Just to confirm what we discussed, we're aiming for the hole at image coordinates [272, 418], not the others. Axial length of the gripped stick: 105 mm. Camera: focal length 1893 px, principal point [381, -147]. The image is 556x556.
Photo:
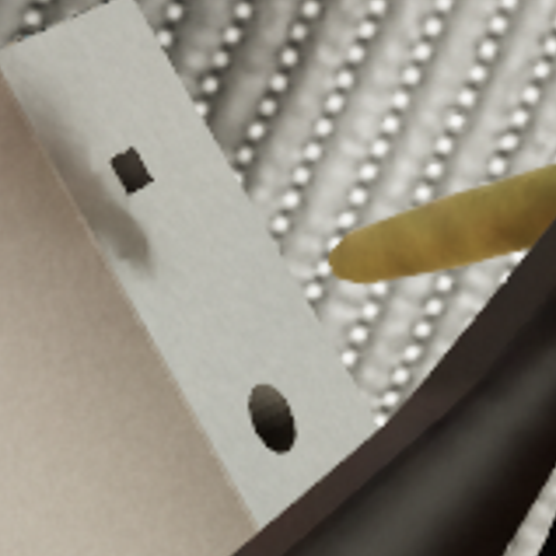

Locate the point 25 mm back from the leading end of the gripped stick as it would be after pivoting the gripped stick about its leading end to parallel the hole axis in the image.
[533, 163]
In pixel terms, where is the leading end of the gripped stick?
[339, 263]
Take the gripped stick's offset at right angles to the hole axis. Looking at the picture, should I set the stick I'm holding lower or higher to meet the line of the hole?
lower
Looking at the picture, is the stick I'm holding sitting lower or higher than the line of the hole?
higher
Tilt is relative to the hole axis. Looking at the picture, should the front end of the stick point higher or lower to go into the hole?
lower
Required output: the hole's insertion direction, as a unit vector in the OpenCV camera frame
[-0.70, 0.47, 0.54]
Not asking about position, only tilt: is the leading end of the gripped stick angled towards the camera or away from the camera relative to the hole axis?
away
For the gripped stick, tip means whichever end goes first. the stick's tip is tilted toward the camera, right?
no
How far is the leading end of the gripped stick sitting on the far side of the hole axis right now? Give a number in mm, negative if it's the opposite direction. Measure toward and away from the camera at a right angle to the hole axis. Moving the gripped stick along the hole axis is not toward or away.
-8.6
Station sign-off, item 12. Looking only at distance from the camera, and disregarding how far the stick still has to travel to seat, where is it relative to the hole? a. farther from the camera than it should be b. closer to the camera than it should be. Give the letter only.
b
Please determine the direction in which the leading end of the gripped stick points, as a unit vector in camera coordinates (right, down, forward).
[-0.62, 0.33, 0.72]
